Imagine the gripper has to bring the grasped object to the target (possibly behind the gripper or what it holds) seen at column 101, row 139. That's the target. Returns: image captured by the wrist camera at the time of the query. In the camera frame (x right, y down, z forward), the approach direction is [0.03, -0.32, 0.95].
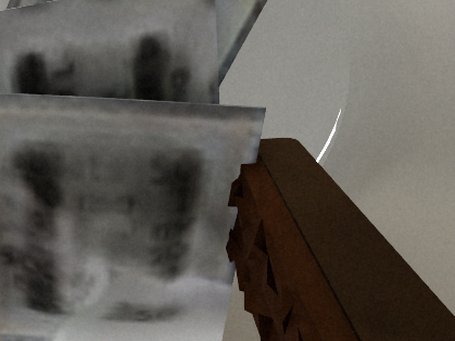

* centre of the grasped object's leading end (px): [106, 224]
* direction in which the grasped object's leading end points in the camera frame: [0.01, -0.44, 0.90]
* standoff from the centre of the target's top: 0.007 m
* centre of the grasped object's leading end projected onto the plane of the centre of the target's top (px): [106, 192]
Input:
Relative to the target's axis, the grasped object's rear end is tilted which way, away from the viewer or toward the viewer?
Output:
away
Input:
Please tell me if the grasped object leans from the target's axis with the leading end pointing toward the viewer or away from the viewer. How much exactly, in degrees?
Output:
7.9° toward
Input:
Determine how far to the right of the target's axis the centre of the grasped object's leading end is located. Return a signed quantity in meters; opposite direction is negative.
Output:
0.000
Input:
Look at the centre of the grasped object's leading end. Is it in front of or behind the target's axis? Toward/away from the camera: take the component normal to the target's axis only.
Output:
behind
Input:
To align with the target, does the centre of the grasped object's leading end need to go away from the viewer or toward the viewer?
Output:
toward
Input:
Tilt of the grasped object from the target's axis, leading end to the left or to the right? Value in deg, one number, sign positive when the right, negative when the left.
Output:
-1.0
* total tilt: 8.0°
